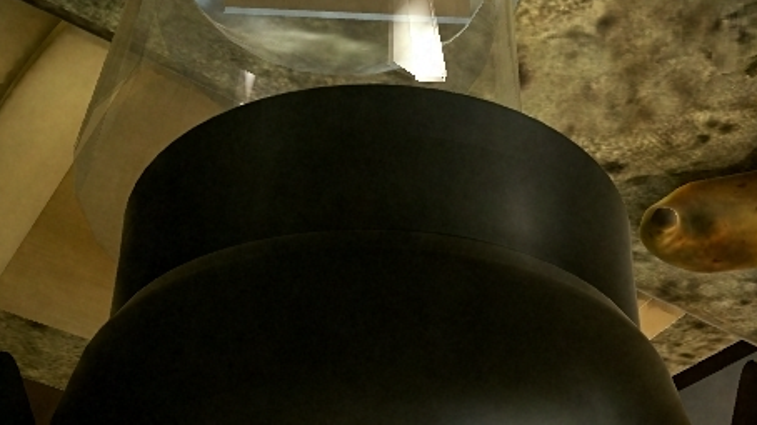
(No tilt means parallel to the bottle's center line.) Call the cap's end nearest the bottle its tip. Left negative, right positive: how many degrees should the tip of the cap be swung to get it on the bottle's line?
2°

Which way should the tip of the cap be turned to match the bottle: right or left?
Right

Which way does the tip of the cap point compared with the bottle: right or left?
Left

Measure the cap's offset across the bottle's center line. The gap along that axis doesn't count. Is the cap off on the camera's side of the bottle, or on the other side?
the other side

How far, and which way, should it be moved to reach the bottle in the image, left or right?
7.7 mm left
